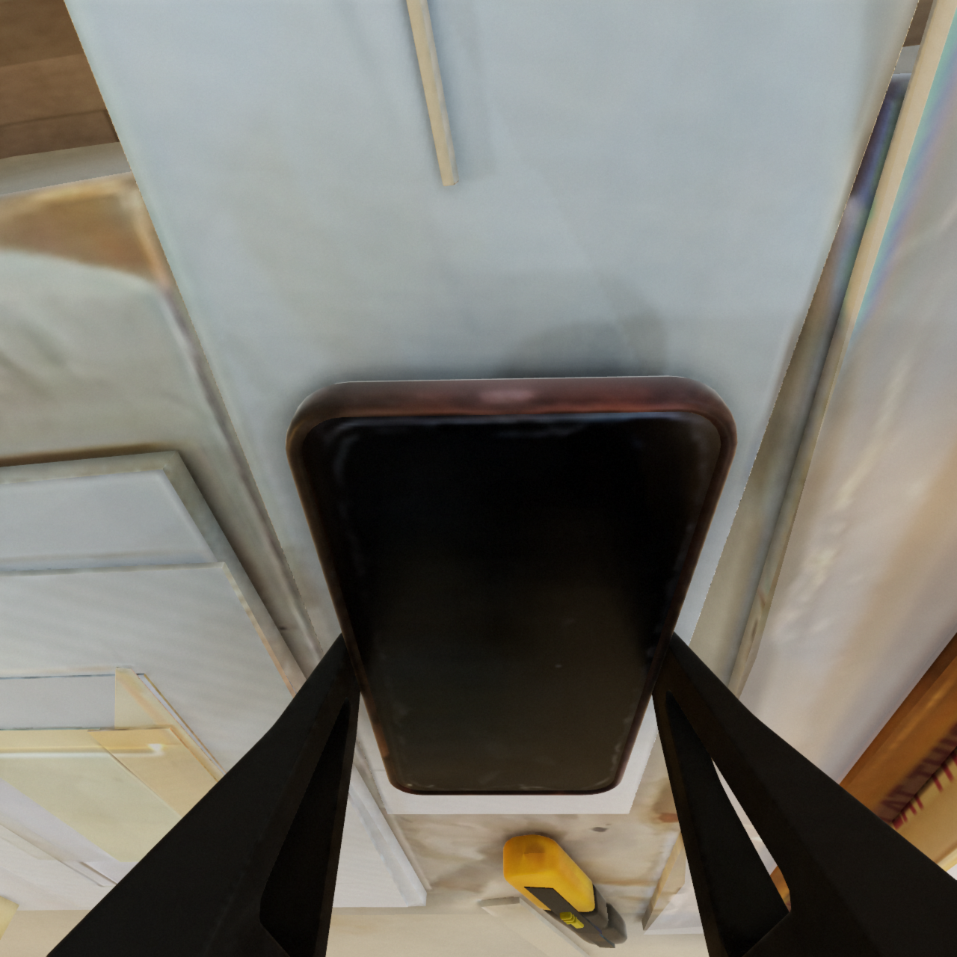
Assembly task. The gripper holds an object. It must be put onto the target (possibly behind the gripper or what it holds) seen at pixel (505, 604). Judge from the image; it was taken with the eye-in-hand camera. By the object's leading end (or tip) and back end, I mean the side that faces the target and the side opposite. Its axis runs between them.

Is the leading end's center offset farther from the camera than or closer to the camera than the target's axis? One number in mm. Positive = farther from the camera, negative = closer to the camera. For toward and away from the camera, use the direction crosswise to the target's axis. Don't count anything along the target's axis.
+1
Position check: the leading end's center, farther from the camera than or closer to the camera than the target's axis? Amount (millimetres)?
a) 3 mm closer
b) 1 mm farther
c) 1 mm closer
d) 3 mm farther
b
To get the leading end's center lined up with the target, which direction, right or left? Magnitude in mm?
0 mm
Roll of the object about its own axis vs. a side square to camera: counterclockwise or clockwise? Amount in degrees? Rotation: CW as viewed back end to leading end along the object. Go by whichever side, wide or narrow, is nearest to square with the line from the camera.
1.5° clockwise
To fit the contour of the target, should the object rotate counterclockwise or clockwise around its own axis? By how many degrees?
1.7° counterclockwise
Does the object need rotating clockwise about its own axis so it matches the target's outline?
no
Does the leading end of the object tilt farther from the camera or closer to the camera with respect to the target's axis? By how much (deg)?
1.2° closer
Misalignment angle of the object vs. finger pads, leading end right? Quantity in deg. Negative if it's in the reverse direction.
+1.2
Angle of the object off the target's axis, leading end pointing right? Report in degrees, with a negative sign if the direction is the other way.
-0.7
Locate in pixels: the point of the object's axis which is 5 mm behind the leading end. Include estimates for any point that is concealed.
(505, 657)
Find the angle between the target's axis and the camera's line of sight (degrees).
51.8
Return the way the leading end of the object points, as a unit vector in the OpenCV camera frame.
[0.01, -0.64, 0.77]
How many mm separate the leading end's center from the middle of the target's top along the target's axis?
10 mm
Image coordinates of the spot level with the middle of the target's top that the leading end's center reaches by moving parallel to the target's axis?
(504, 606)
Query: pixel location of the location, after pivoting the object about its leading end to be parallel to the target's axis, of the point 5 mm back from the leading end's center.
(505, 656)
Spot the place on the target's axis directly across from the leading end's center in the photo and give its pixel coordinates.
(505, 637)
